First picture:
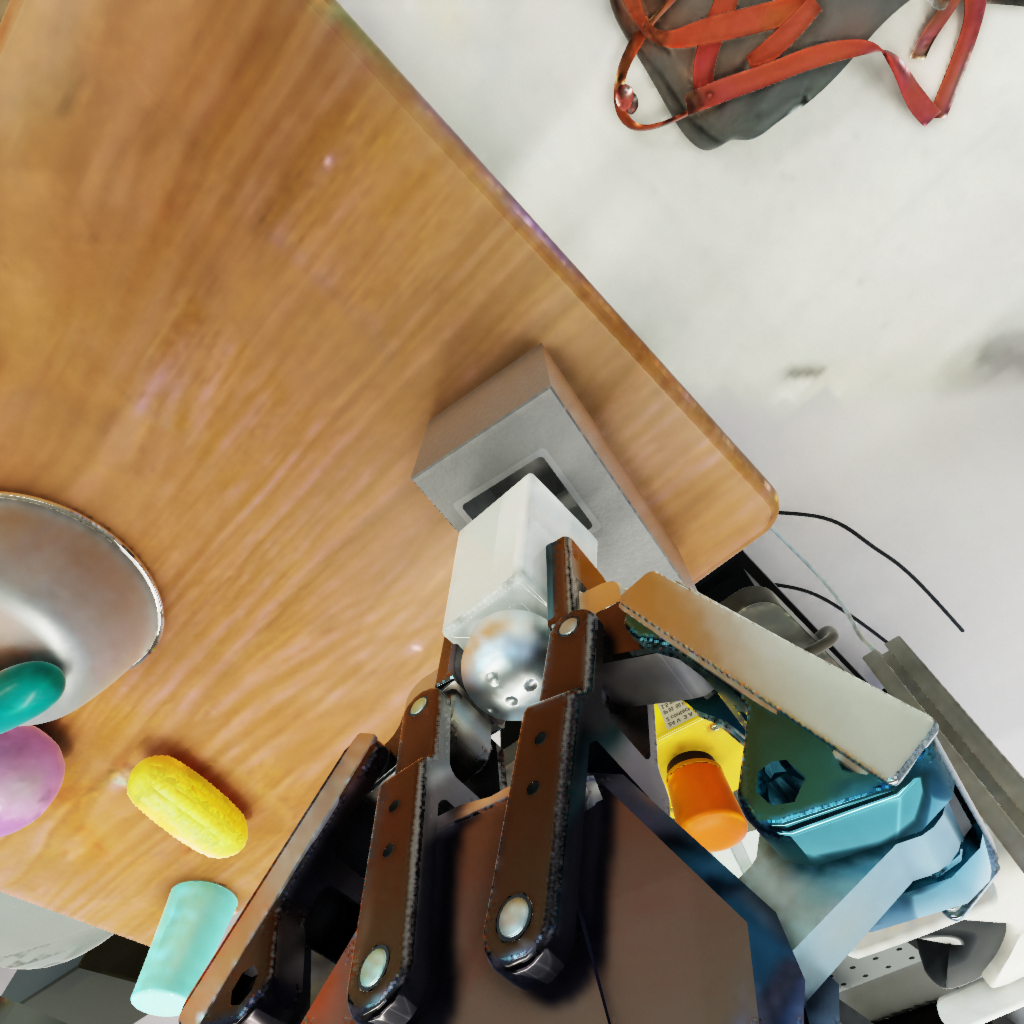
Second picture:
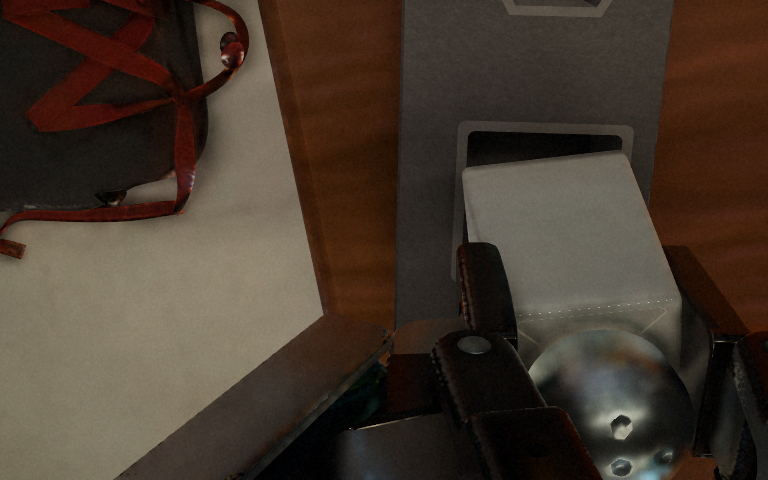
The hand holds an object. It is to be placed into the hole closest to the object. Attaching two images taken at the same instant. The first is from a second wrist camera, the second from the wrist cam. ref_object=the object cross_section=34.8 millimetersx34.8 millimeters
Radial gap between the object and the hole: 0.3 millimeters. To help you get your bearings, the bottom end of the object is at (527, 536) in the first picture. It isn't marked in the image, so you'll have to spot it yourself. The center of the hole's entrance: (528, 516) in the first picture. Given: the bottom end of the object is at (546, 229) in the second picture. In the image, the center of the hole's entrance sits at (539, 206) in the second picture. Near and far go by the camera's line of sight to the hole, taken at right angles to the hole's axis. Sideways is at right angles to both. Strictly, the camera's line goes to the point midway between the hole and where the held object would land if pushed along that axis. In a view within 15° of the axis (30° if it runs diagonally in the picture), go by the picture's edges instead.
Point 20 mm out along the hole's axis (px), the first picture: (529, 546)
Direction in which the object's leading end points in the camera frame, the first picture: [0.07, -0.43, 0.90]
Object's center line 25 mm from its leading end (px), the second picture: (563, 284)
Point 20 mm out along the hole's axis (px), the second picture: (549, 234)
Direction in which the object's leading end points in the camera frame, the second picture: [0.03, -0.44, 0.90]
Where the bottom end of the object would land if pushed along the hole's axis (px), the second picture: (539, 209)
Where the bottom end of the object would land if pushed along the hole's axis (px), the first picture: (526, 515)

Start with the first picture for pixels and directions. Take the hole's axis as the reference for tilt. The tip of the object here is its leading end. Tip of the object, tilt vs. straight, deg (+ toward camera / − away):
-5°

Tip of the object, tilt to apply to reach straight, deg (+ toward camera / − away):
5°

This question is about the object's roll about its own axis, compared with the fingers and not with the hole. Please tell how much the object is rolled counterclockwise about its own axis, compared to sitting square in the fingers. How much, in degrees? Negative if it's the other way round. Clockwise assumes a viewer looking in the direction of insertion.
+7

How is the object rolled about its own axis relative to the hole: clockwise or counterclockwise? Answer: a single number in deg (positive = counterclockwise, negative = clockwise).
+9

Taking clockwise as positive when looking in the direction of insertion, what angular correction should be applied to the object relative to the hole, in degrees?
9°

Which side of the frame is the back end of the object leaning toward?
Left

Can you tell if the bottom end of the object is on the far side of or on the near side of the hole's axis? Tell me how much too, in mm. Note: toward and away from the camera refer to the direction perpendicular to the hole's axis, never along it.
1 mm to the near side

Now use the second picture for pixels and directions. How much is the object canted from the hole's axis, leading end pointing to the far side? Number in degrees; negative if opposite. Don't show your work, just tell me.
-6

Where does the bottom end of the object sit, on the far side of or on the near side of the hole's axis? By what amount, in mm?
1 mm to the far side
